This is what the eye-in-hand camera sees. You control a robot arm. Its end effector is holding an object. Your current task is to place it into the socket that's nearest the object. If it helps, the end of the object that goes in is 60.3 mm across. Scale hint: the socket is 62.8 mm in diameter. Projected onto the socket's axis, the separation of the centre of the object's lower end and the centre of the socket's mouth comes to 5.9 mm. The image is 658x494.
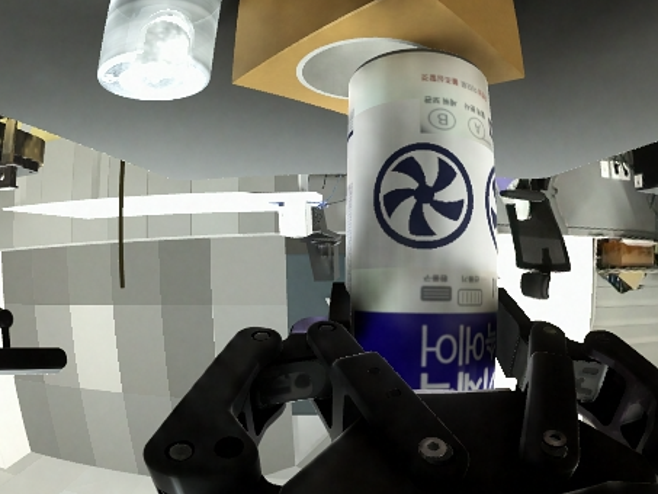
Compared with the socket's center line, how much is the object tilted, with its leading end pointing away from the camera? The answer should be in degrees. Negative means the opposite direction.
6
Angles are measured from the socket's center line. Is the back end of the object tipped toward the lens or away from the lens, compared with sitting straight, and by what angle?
Toward the lens, 6°
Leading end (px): x=418, y=83
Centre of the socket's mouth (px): x=372, y=74
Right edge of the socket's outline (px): x=443, y=73
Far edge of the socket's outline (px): x=376, y=98
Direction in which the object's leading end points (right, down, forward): [0.02, -1.00, 0.02]
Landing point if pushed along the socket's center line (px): x=417, y=72
